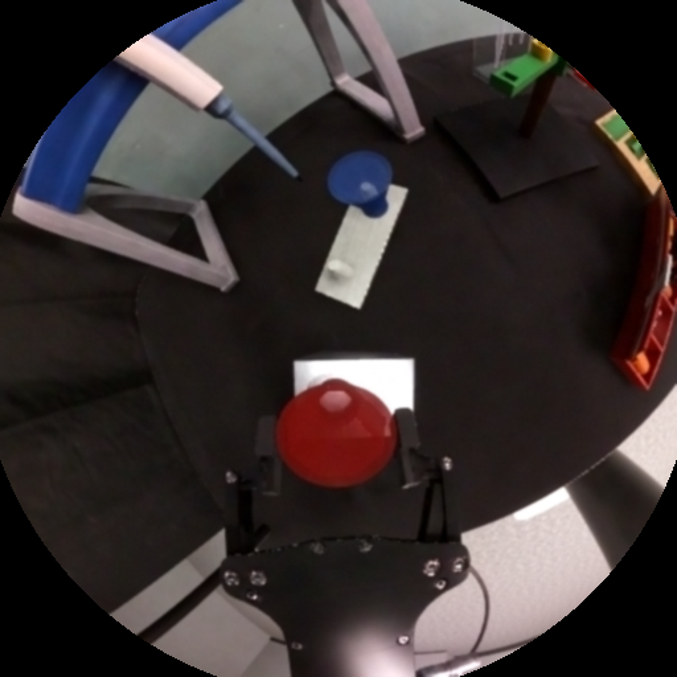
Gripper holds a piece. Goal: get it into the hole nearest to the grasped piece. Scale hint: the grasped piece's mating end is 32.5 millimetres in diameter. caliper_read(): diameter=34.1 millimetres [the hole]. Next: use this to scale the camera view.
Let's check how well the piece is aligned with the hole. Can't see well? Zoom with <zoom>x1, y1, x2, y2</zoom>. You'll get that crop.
<zoom>270, 330, 410, 470</zoom>
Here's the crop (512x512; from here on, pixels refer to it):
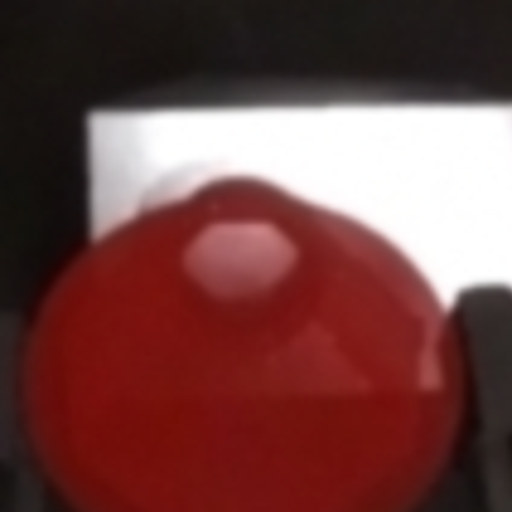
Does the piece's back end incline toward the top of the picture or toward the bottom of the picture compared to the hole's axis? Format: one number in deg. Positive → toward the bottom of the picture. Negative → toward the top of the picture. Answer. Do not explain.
5.8
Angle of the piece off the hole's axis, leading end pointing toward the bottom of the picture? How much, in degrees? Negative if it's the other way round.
-5.8
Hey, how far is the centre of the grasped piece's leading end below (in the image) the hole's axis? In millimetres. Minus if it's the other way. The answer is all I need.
-0.1
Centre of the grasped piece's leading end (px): [240, 247]
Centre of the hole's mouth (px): [224, 246]
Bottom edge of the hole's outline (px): [224, 337]
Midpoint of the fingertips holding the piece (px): [242, 363]
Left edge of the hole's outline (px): [129, 245]
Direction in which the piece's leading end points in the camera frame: [-0.02, -0.07, 1.00]
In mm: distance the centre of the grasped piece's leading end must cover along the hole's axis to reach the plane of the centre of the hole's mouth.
Unclear from nearly end-on: probably 0 to 10 mm. A side view would settle it.
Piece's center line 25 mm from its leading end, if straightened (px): [242, 282]
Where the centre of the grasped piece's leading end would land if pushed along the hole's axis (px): [240, 245]
